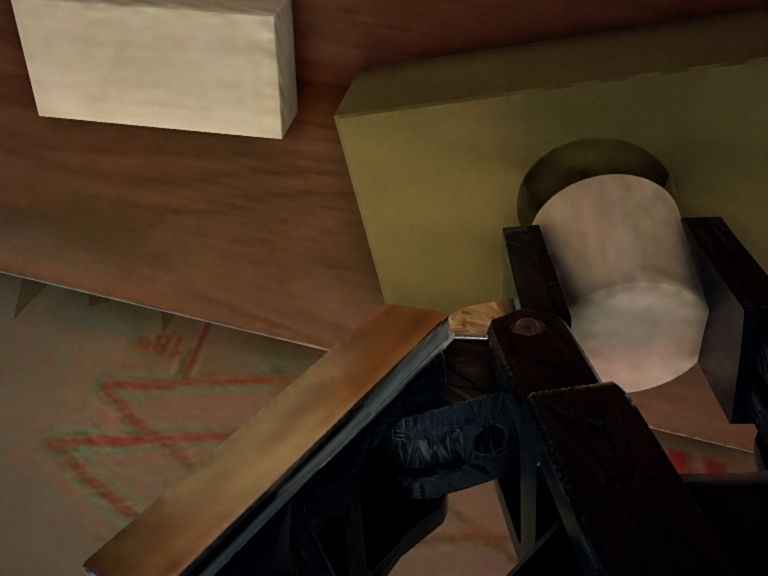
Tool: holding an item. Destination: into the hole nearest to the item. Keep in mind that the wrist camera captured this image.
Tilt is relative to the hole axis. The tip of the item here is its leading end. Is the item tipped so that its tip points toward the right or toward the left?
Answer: Its tip points toward the left.

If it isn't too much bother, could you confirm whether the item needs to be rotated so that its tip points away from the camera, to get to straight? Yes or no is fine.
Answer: Yes

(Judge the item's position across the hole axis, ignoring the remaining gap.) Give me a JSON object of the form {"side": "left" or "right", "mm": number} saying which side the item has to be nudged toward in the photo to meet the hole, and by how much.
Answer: {"side": "left", "mm": 2}
